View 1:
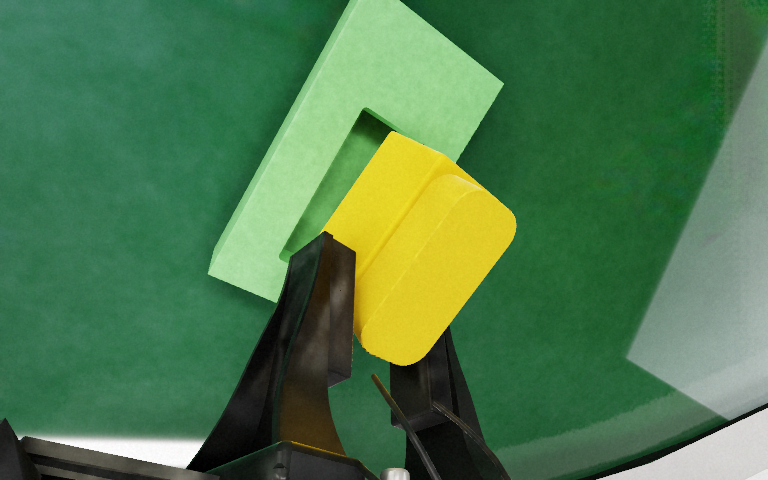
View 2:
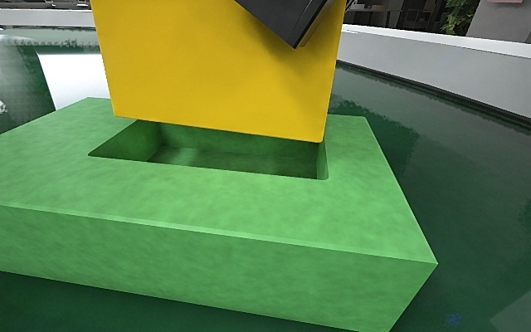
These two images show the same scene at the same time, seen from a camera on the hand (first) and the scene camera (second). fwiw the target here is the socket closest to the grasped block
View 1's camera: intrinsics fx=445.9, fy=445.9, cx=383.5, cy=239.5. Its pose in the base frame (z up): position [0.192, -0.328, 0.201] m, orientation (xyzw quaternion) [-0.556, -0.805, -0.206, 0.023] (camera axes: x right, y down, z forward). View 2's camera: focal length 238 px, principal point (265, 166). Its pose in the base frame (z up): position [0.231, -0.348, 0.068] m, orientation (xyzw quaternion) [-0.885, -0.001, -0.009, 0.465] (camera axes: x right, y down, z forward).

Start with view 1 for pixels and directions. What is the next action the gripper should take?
Swing the grasped block's back end 7.5 degrees left and 6.1 degrees up in the image, pivoting on its leading end. Twist it 4.6 degrees counterclockwise, as seen from its back end. Shift the grasped block 4.8 mm left and 4.5 mm up in the image. Then slide it straight in.
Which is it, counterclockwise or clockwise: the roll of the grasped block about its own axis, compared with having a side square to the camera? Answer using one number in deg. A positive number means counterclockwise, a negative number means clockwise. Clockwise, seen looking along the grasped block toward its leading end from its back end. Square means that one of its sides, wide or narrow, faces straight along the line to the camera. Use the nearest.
9.7
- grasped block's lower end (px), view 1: (373, 218)
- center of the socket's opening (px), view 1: (358, 205)
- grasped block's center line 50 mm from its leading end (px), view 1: (433, 276)
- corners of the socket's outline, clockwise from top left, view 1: (364, 105), (438, 154), (353, 293), (277, 258)
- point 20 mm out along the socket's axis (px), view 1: (370, 218)
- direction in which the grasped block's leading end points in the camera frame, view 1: [-0.39, -0.39, 0.83]
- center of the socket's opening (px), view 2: (220, 136)
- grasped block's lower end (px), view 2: (228, 116)
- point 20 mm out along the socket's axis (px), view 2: (213, 73)
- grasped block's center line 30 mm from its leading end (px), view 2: (227, 13)
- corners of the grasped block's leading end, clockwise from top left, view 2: (111, 116), (170, 100), (322, 117), (322, 143)
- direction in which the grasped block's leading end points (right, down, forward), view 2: [-0.06, 0.90, 0.43]
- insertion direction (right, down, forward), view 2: [-0.02, 0.82, 0.57]
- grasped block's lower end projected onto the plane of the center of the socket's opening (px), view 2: (229, 128)
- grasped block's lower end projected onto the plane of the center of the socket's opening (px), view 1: (370, 215)
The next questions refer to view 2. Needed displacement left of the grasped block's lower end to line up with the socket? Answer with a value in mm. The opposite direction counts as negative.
3.2
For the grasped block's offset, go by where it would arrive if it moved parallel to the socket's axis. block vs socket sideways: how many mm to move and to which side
3.2 mm, left
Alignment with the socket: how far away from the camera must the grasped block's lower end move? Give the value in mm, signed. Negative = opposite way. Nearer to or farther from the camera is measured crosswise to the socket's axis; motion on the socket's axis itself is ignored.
-5.7
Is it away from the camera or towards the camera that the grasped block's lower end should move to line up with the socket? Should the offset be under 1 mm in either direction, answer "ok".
towards
